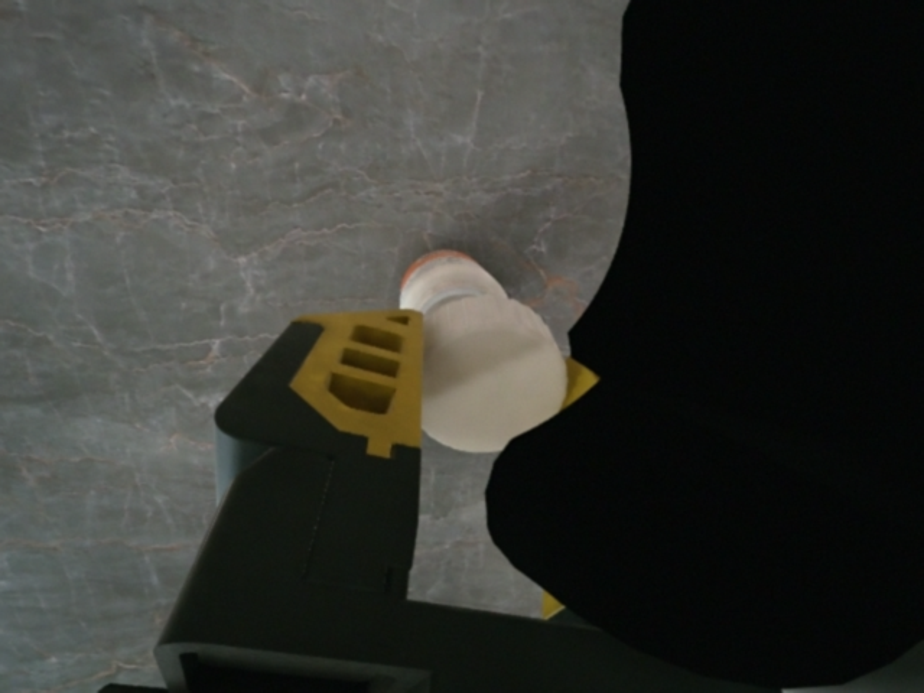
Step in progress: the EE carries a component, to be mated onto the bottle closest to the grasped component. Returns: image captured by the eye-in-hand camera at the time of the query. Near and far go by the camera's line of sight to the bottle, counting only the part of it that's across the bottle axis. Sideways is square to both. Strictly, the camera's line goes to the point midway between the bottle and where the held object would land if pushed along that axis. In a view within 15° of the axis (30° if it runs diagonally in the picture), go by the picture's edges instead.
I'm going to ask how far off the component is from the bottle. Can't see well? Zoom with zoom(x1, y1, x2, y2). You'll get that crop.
zoom(330, 270, 590, 530)
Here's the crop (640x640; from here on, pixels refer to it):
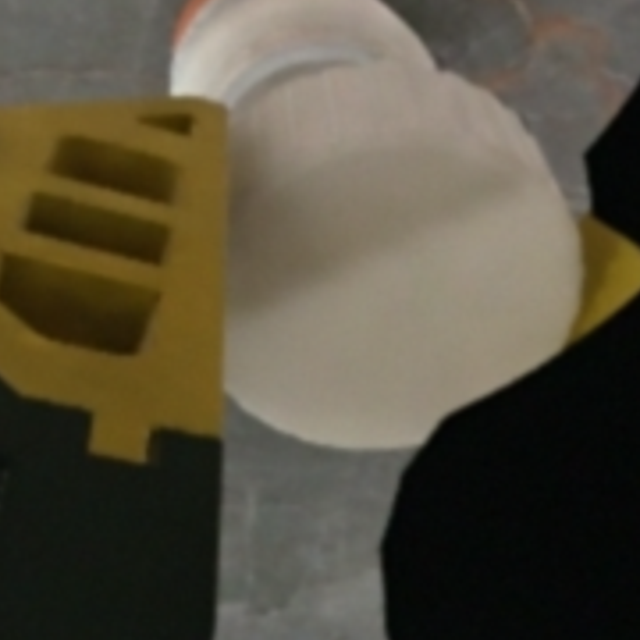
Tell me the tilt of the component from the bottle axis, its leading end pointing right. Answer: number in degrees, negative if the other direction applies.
+6
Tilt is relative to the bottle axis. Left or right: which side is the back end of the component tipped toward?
Left
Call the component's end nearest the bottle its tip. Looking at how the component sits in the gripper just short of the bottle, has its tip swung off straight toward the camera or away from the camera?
Its tip has swung 12° toward the camera.
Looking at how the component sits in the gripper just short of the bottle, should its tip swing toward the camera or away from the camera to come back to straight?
Its tip should swing 12° away from the camera.
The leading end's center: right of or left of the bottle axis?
right
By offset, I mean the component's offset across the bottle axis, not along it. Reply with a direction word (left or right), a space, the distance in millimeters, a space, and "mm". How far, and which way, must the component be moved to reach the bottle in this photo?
left 2.7 mm
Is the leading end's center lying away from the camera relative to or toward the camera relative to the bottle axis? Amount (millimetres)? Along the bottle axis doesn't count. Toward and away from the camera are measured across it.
toward, 0.1 mm
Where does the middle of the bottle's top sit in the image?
(326, 171)
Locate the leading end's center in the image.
(372, 228)
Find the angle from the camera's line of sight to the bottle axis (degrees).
18 degrees
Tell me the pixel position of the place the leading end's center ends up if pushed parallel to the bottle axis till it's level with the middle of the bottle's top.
(343, 163)
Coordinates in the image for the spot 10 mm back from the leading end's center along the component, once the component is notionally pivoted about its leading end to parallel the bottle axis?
(386, 259)
